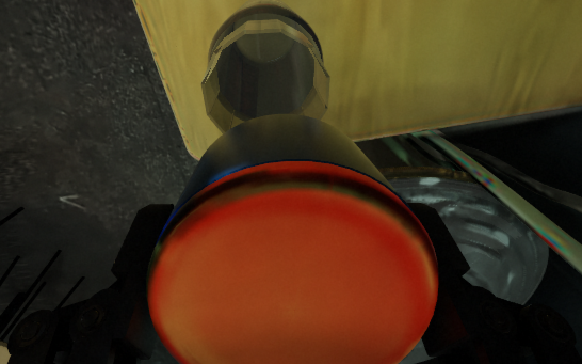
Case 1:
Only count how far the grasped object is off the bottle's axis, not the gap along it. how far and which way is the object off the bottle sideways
3.7 mm right

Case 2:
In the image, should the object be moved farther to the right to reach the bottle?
No

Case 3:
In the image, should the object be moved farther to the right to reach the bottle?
No

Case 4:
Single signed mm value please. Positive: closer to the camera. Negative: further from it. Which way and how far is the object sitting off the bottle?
-23.4

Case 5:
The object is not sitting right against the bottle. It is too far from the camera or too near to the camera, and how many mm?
Too far from the camera, by 23.4 mm.

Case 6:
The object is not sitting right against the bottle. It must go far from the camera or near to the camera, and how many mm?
Near to the camera, by 23.4 mm.

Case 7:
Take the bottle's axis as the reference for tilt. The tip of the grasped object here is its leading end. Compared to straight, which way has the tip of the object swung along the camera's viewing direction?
Away from the camera

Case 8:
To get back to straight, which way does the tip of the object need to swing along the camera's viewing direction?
Toward the camera
